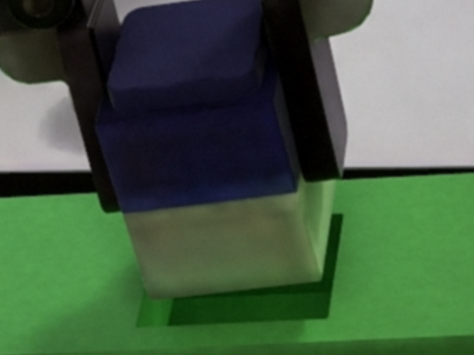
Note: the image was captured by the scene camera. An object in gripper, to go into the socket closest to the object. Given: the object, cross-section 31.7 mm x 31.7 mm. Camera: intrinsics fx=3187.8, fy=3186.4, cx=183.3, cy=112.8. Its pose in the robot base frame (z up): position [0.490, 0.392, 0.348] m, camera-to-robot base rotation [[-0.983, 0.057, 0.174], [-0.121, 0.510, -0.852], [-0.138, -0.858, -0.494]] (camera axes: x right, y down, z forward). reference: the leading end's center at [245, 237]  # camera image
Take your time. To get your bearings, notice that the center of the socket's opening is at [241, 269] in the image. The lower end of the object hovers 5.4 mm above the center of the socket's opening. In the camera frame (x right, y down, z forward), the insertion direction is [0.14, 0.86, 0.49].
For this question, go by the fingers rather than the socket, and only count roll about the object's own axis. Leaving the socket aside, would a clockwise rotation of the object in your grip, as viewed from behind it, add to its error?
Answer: Yes
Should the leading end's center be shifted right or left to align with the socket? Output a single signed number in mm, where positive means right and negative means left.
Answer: -1.5
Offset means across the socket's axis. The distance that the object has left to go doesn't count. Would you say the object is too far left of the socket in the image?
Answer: No
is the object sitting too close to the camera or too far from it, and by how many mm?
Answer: too far from the camera, 1.8 mm
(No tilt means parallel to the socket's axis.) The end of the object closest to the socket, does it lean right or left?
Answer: It leans right.
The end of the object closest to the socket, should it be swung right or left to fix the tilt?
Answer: It should be swung left.
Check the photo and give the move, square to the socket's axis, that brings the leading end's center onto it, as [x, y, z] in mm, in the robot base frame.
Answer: [1.1, 2.0, 0.0]
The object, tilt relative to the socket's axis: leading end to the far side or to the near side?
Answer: Far side
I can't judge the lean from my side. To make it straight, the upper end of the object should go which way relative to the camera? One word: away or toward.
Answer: away
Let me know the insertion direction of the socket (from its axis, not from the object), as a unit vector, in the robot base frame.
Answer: [0.00, 0.00, -1.00]
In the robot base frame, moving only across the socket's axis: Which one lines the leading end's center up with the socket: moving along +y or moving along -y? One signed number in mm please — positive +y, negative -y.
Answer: 2.0
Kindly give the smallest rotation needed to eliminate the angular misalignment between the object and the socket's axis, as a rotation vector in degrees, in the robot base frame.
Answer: [4, -5, 0]
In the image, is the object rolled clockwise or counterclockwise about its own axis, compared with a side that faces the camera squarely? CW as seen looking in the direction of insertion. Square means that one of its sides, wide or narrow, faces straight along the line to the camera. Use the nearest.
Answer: Clockwise
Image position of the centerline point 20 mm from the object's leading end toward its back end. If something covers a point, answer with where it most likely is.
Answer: [219, 149]
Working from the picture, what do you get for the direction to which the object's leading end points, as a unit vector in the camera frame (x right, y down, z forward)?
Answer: [0.24, 0.81, 0.54]
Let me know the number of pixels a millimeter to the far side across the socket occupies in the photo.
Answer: 3.0
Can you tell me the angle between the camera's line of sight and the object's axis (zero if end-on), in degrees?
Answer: 55.0
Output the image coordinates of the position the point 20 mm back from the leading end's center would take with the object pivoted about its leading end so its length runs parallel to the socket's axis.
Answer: [230, 143]
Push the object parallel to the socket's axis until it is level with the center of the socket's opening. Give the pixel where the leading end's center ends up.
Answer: [248, 262]
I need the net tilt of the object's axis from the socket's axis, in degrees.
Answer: 7.0
